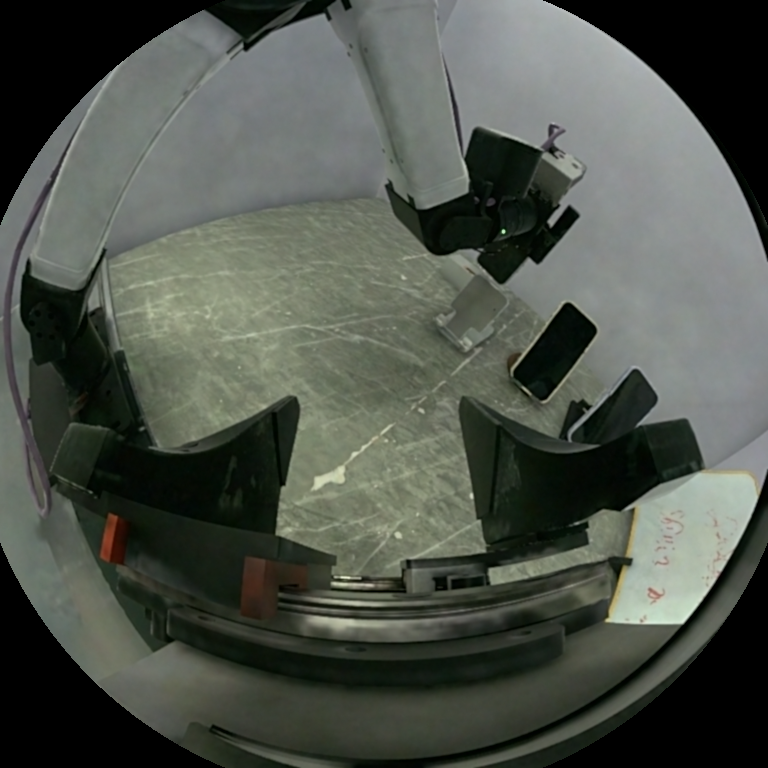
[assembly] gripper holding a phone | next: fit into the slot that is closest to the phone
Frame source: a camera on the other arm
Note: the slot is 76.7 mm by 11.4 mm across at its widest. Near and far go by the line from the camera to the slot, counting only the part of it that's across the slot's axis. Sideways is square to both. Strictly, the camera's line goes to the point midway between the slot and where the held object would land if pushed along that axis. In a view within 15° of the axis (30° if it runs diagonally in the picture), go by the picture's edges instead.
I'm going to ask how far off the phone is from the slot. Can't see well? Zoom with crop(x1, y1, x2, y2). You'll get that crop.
crop(430, 230, 530, 330)
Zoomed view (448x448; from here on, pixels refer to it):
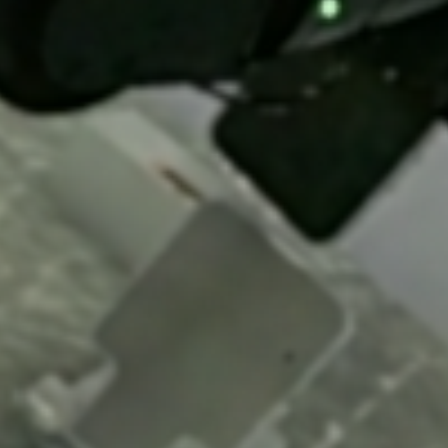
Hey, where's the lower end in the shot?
(258, 201)
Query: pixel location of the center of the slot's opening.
(232, 226)
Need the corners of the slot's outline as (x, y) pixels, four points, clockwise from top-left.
(157, 171), (169, 167), (307, 284), (296, 289)
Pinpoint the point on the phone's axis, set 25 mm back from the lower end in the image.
(293, 158)
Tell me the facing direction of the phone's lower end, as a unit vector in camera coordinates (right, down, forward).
[-0.37, 0.48, 0.80]
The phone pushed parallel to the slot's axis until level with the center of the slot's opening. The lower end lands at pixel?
(239, 230)
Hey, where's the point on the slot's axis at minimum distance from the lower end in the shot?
(251, 197)
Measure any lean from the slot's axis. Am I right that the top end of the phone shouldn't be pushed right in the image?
Yes
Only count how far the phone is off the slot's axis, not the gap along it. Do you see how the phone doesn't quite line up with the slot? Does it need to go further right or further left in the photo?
It needs to go further left.
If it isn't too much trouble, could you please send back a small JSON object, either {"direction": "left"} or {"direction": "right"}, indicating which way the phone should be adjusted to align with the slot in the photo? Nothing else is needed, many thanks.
{"direction": "left"}
